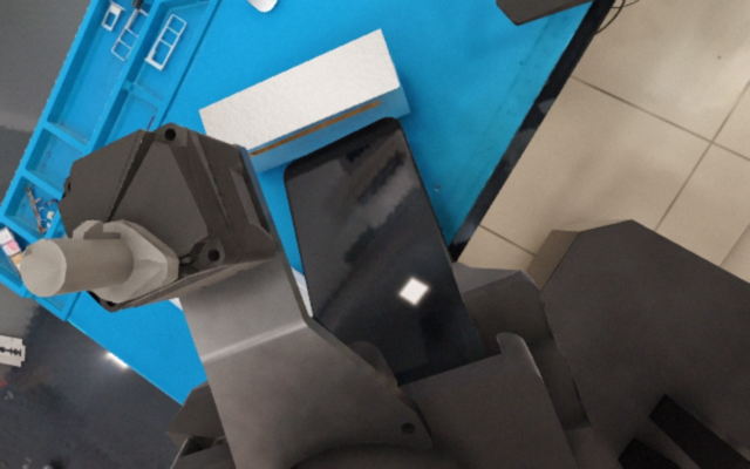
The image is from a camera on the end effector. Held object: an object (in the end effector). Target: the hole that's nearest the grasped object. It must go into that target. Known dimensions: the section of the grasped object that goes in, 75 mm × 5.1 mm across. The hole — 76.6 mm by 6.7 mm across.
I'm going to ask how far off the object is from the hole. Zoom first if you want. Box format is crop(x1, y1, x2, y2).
crop(80, 10, 480, 410)
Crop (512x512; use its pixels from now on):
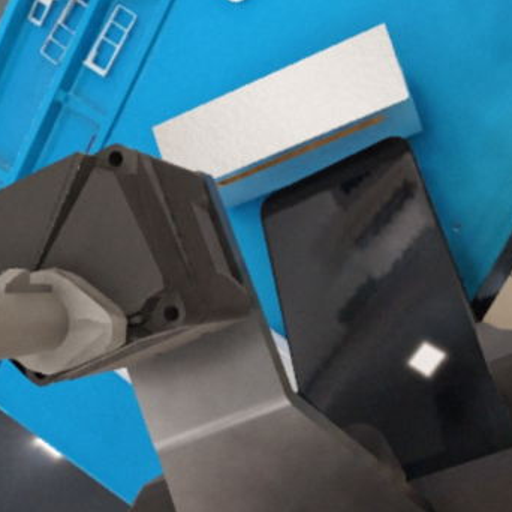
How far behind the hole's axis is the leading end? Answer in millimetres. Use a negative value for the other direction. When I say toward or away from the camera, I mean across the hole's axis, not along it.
6.7
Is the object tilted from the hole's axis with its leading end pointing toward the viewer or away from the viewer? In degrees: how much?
21 degrees away
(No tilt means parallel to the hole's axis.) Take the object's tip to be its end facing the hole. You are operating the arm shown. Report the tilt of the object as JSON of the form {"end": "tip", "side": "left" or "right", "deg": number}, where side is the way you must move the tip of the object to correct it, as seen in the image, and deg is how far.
{"end": "tip", "side": "left", "deg": 3}
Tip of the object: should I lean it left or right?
Left.
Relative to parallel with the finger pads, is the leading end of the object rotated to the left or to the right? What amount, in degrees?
1 degree right
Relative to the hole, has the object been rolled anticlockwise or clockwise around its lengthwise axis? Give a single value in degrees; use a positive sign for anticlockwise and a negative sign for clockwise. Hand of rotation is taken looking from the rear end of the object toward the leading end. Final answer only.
2
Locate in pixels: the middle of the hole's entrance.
(295, 153)
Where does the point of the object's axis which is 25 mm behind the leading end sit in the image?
(343, 213)
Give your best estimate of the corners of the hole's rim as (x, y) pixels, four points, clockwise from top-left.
(217, 182), (375, 117), (378, 122), (225, 185)
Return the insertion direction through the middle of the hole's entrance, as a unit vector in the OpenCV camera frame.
[-0.32, -0.95, 0.04]
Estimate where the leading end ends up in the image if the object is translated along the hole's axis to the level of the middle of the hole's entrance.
(324, 149)
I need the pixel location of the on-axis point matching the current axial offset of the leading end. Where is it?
(302, 172)
